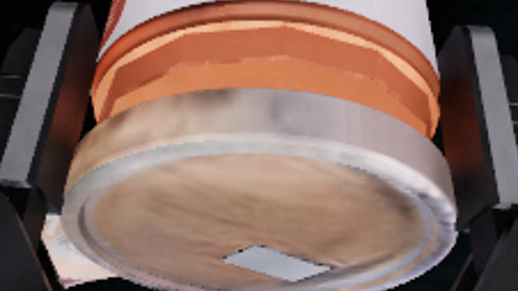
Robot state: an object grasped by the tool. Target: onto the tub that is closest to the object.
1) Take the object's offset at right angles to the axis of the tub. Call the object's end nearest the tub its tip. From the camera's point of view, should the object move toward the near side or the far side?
Toward the near side.
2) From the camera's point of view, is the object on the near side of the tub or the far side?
The far side.
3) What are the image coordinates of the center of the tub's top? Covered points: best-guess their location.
x=264, y=154
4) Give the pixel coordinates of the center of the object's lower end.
x=260, y=192
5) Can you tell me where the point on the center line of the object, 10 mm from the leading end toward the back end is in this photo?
x=258, y=237
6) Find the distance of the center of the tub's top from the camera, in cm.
15.8 cm
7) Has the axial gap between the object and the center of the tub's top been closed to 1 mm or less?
no
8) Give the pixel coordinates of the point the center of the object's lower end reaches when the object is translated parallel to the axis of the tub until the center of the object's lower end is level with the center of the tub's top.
x=261, y=163
